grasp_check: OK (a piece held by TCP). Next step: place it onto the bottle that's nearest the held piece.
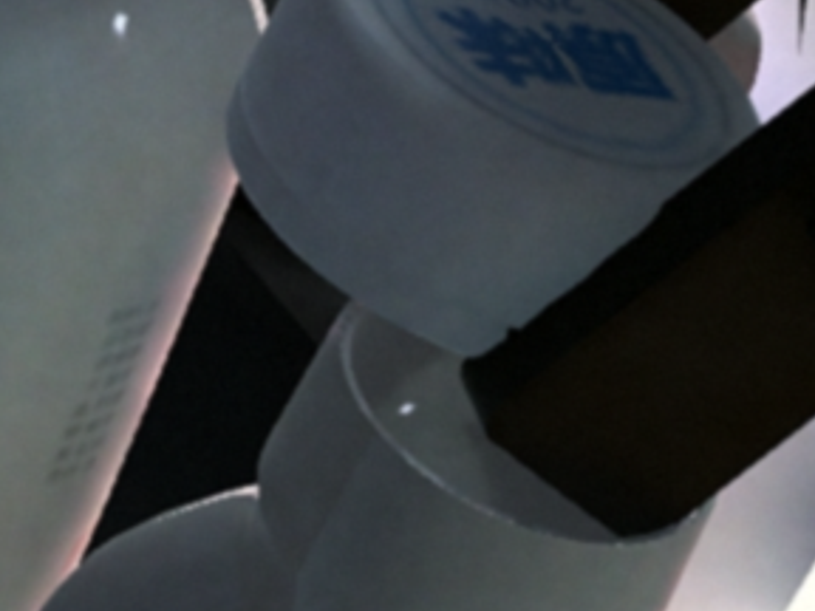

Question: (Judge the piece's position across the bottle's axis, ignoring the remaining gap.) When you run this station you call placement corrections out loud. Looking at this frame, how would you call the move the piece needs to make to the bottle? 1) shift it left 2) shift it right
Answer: 2

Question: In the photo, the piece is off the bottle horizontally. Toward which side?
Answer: The left side

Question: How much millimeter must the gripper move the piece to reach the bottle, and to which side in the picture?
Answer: 11.9 mm to the right

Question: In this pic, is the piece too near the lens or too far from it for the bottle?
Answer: Too far

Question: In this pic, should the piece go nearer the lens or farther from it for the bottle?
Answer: Nearer

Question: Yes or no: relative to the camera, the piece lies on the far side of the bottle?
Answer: Yes

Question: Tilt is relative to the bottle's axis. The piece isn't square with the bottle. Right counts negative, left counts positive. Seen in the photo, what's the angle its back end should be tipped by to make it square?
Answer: 2°
